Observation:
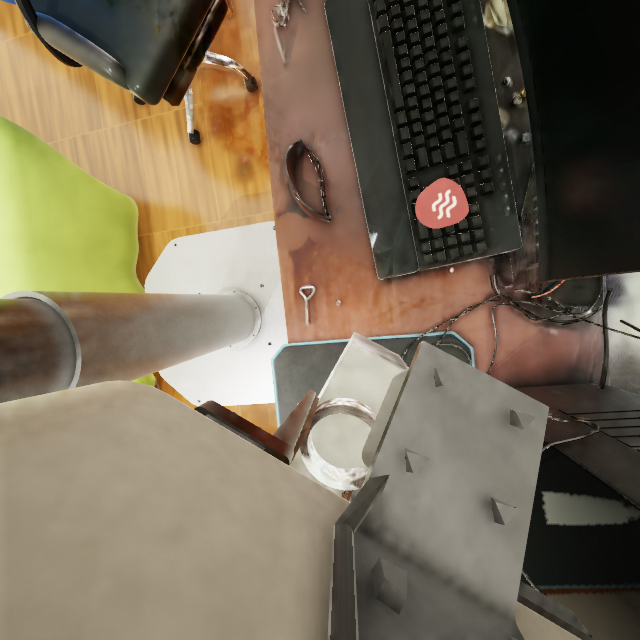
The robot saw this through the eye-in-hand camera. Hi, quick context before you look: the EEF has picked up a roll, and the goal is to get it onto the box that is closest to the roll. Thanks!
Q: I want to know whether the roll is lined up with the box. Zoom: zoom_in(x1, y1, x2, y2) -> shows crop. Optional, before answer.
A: zoom_in(230, 270, 560, 600)
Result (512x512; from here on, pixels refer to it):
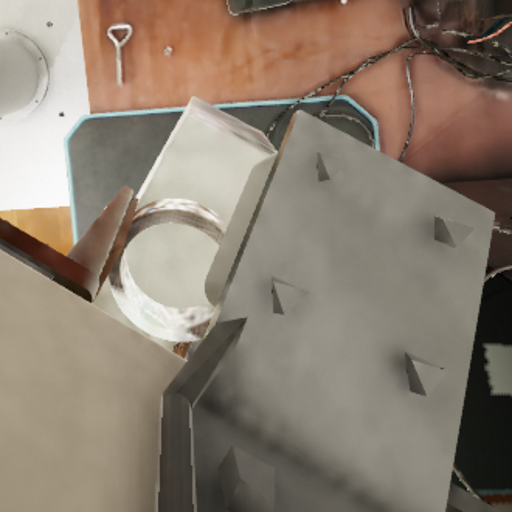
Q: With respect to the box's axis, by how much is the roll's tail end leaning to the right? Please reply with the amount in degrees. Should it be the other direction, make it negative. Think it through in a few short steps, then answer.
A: Leading end at [177, 259]
10 mm back along its center line: [174, 274]
If it were straight, that would be at [174, 274]
The difference has a component of 0.3 px to the right
At about 3.08 px/mm, that's 0.3 / 3.08 = 0.1 mm
Its tail end leans asin(0.1 / 10) = 1° that way, so its leading end points to the left
So: +1
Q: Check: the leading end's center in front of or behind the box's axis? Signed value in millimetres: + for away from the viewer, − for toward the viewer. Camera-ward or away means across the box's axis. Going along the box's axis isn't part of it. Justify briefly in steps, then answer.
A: Leading end at [177, 259], box at [181, 237]
Gap along the axis ≈ 31.3 mm
Pushed straight on, it lands at [182, 223]
Its miss has a component of 14.4 px toward the viewer
Scale that way ≈ 2.28 px/mm
Offset = 14.4 / 2.28 = 6.3 mm
So: -6.3
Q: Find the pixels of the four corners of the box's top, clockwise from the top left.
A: [186, 110], [290, 167], [175, 358], [82, 301]
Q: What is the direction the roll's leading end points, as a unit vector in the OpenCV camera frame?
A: [0.15, -0.10, 0.98]
